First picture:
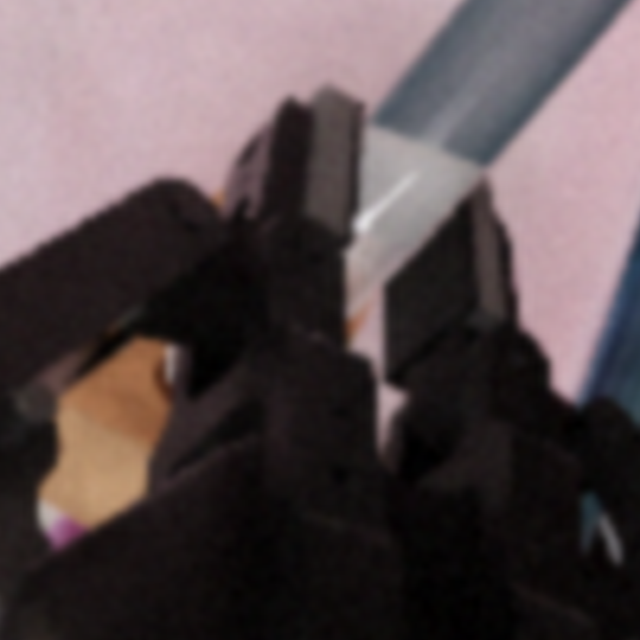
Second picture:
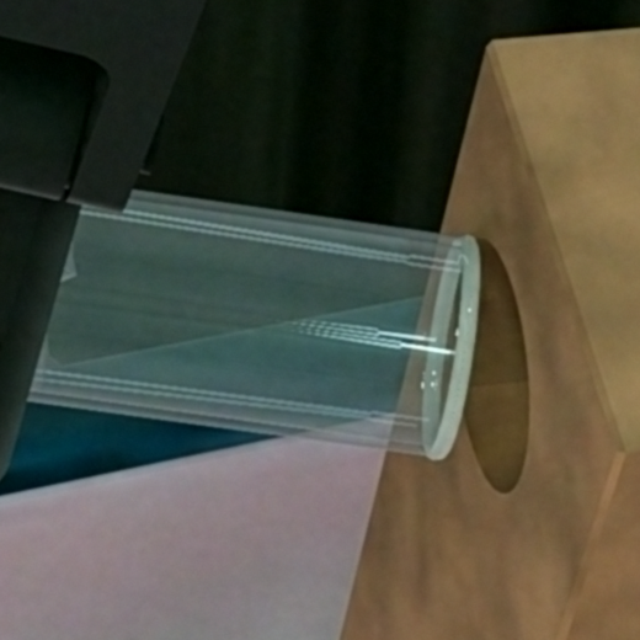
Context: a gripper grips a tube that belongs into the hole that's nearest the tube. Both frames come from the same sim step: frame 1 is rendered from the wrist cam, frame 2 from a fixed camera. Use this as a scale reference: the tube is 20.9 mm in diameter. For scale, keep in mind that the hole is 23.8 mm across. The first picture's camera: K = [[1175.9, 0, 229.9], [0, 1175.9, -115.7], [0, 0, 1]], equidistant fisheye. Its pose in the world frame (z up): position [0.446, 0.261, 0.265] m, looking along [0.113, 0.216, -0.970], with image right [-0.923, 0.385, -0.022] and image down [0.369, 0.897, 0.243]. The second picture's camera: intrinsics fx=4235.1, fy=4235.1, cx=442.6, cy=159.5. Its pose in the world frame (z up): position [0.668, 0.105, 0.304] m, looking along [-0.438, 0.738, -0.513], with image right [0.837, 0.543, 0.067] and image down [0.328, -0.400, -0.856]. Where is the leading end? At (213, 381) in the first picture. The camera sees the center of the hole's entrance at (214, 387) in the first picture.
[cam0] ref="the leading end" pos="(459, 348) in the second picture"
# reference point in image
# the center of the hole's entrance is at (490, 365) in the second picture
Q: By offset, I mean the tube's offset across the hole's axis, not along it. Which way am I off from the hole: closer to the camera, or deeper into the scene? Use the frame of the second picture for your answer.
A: Closer to the camera.

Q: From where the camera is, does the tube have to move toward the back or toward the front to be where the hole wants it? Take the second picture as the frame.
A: back

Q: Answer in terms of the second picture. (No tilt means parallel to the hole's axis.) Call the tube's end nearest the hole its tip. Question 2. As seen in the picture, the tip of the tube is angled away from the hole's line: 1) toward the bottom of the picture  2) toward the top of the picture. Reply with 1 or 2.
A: 1

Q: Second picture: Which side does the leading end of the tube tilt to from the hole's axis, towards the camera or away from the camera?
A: Towards

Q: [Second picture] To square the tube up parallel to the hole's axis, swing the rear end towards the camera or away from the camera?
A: Towards
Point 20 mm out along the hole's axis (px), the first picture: (249, 306)
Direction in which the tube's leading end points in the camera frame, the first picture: [-0.53, 0.78, 0.33]
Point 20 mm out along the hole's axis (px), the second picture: (281, 387)
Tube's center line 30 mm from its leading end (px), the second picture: (134, 302)
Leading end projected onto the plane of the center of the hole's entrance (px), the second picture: (497, 344)
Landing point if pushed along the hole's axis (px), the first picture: (207, 396)

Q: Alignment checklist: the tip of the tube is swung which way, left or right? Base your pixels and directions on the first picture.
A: left
